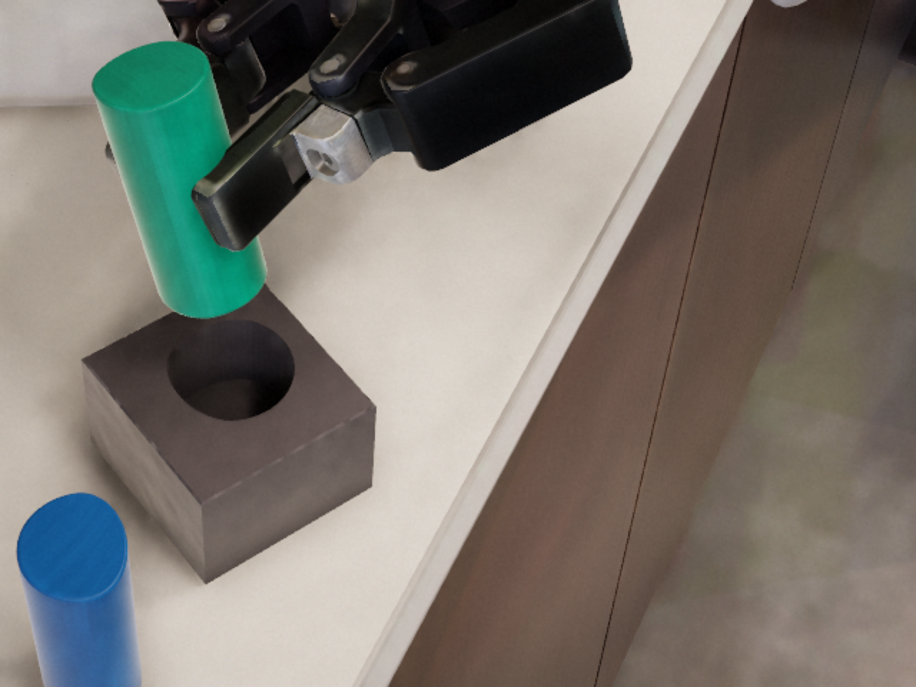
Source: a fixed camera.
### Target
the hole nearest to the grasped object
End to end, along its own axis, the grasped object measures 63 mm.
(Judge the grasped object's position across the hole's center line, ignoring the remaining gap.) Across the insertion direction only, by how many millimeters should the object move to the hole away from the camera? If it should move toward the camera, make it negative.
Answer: -1.1 mm
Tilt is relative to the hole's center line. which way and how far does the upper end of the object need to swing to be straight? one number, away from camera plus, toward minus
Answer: -11°
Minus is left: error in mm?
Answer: -3.7 mm
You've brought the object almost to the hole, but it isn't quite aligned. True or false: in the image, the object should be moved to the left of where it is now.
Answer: False
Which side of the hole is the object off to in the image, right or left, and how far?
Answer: Left, 3.7 mm
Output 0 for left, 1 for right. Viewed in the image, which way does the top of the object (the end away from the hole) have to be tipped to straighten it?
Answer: 1
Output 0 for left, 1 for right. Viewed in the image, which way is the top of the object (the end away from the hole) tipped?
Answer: 0
